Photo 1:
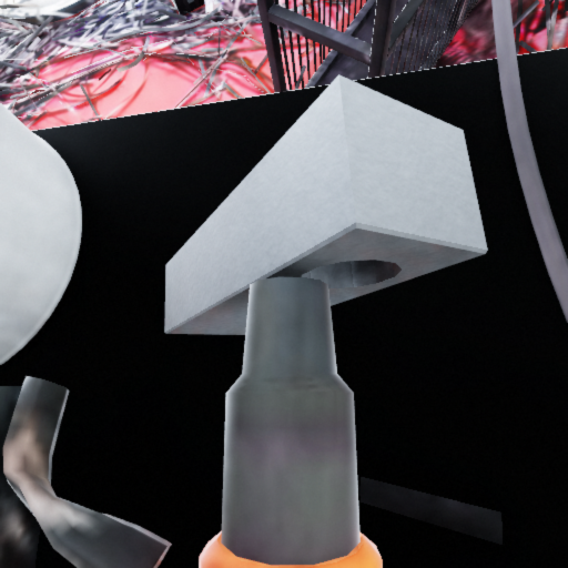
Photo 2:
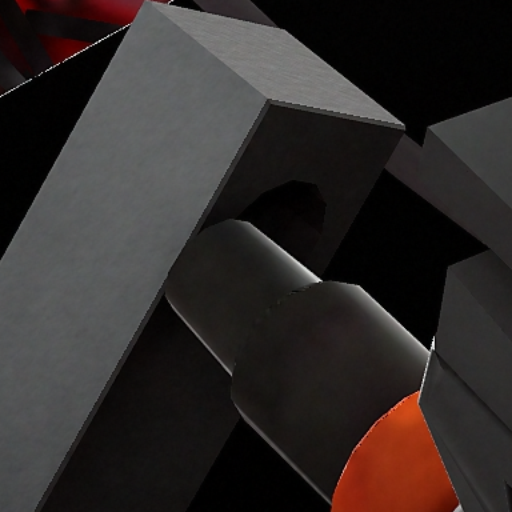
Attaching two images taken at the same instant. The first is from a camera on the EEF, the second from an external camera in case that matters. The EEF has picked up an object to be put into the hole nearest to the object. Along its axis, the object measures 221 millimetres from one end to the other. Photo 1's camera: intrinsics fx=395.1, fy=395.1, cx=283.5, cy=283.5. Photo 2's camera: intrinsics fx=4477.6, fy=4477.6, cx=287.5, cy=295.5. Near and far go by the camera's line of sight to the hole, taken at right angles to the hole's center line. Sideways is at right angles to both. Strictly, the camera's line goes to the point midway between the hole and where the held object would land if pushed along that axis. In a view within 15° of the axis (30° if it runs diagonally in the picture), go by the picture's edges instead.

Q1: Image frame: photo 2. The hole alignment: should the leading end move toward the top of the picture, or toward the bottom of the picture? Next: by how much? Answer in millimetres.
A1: 6.5 mm up
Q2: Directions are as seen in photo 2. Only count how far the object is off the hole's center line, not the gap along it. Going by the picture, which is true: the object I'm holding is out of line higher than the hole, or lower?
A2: lower
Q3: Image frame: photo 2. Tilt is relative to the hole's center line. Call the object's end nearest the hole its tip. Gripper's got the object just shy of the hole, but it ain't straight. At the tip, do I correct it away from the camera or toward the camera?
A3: Toward
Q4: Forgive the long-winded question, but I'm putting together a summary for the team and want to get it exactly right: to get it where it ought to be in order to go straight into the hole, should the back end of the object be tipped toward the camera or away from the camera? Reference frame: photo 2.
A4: Away
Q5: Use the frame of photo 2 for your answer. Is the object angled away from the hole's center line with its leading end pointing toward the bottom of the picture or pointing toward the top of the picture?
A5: Up
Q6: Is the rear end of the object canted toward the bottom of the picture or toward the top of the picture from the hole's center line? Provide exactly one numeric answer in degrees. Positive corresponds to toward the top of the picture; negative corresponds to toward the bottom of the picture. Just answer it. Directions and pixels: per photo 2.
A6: -3
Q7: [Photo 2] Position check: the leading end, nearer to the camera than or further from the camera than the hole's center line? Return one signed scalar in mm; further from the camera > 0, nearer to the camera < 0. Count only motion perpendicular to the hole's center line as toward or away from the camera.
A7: -10.3
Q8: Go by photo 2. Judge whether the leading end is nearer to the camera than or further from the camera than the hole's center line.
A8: Nearer
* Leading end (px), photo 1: (288, 287)
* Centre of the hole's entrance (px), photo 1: (349, 275)
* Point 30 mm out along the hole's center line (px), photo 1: (368, 447)
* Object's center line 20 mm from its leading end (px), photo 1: (289, 405)
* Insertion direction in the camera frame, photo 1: [-0.06, -0.96, 0.26]
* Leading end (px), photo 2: (211, 266)
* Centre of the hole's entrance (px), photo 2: (268, 244)
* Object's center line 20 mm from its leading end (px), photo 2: (311, 362)
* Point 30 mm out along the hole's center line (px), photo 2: (430, 380)
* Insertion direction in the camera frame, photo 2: [-0.65, -0.54, 0.53]
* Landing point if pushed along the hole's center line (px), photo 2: (198, 255)
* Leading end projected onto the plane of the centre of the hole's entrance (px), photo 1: (288, 274)
